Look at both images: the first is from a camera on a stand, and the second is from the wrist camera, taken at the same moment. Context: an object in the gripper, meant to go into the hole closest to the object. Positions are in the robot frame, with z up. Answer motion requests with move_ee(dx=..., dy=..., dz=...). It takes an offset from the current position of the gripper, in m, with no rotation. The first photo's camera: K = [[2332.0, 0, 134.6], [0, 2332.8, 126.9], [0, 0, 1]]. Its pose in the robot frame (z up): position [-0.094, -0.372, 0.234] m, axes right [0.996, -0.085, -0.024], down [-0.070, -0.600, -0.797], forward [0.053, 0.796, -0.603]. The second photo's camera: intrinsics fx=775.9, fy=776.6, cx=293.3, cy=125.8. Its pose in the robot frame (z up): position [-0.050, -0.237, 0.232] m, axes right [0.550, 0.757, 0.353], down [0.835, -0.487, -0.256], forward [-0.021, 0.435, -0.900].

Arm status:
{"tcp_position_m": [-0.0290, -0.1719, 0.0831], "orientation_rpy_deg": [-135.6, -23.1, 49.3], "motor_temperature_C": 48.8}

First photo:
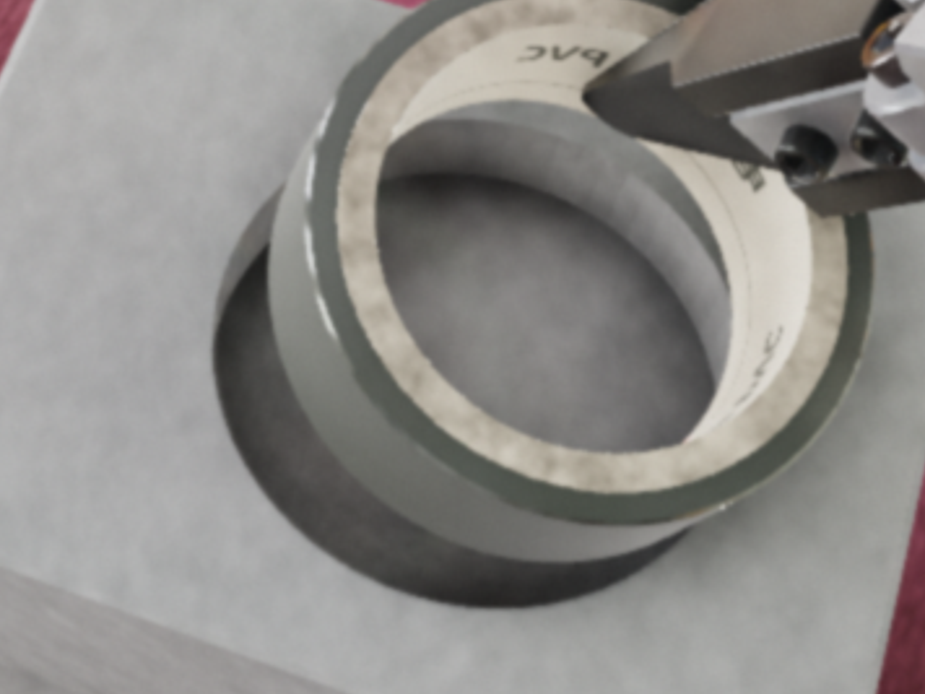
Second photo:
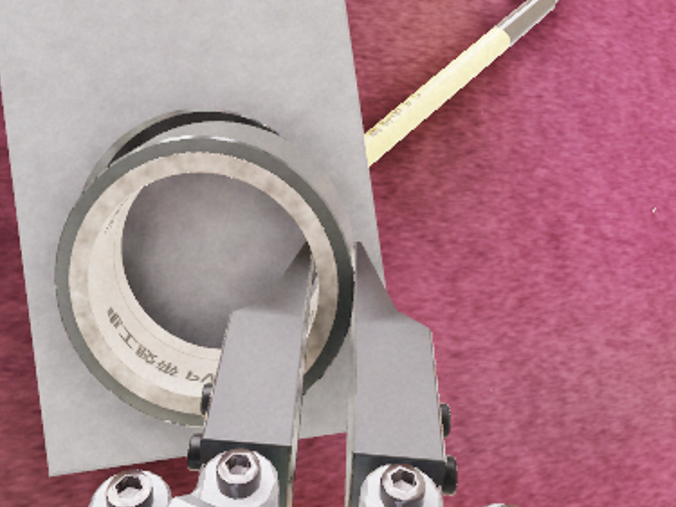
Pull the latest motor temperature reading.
48.8 C
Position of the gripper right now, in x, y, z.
[-0.0290, -0.1719, 0.0831]
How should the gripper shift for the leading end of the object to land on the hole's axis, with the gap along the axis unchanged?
move_ee(dx=-0.0051, dy=-0.0023, dz=-0.0010)
